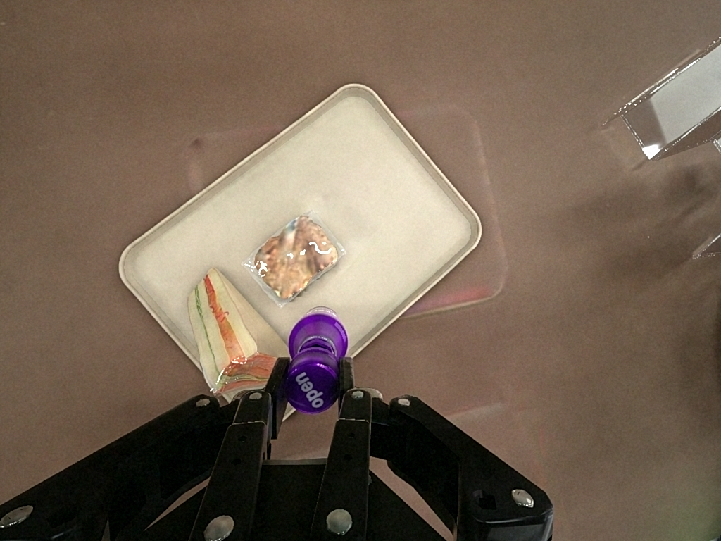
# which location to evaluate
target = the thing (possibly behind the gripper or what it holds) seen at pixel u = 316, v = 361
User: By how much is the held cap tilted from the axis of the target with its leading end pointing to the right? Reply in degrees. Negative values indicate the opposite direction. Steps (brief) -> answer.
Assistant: Leading end at [315, 372]
10 mm back along its center line: [313, 381]
If it were straight, that would be at [314, 377]
The difference has a component of 0.9 px to the left
At about 1.96 px/mm, that's 0.9 / 1.96 = 0.5 mm
Its tail end leans asin(0.5 / 10) = 3° that way, so its leading end points to the right
Final answer: 3
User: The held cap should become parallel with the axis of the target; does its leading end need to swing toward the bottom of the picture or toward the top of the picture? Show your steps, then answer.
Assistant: Leading end at [315, 372]
10 mm back along its center line: [313, 381]
If it were straight, that would be at [314, 377]
The difference has a component of 3.9 px toward the bottom of the picture
At about 1.98 px/mm, that's 3.9 / 1.98 = 2.0 mm
Its tail end leans asin(2.0 / 10) = 12° that way, so its leading end points toward the top of the picture
Final answer: Down
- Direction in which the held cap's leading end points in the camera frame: [-0.07, -0.13, 0.99]
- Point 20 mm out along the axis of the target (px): [314, 370]
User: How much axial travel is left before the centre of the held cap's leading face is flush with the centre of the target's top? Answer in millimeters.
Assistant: Can't tell exactly when looking along the axis: probably 12 to 32 mm. A look from the side would settle it.
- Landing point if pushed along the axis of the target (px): [316, 364]
